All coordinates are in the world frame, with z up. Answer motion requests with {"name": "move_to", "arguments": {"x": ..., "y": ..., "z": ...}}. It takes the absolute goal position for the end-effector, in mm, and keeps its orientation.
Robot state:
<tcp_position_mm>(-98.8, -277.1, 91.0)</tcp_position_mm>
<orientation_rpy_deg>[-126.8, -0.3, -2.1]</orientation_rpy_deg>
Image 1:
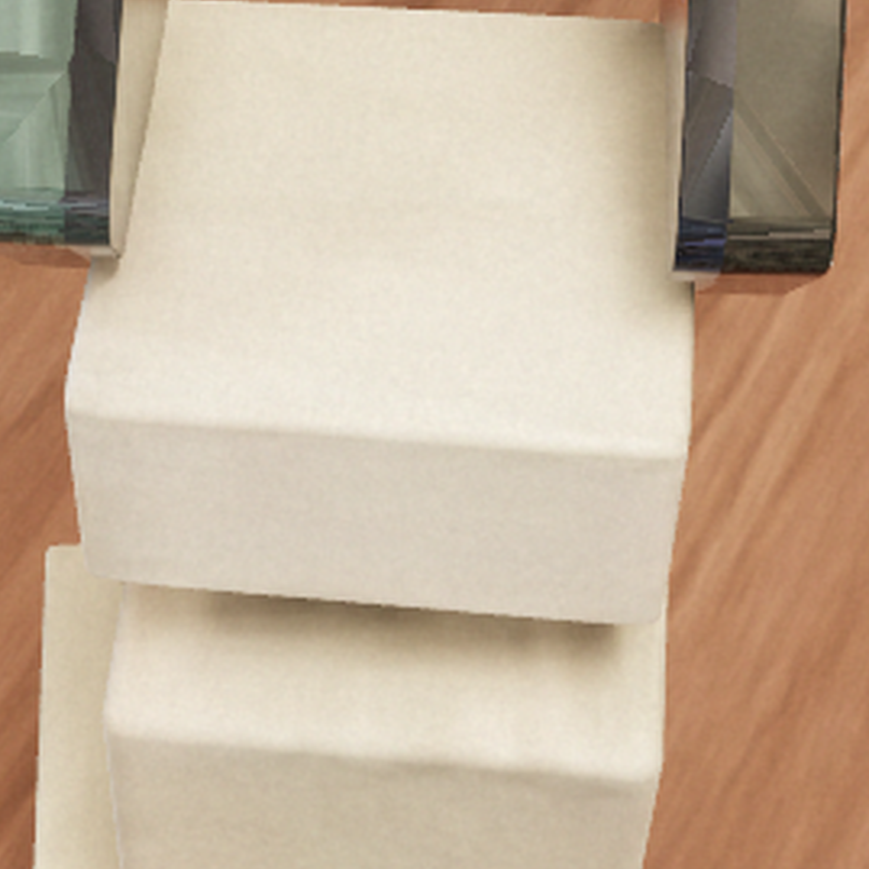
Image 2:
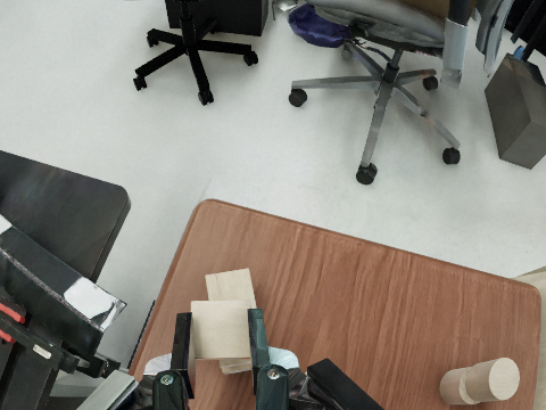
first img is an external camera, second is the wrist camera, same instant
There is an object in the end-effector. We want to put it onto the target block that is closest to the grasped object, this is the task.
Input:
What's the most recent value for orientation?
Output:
[-126.8, -0.3, -2.1]
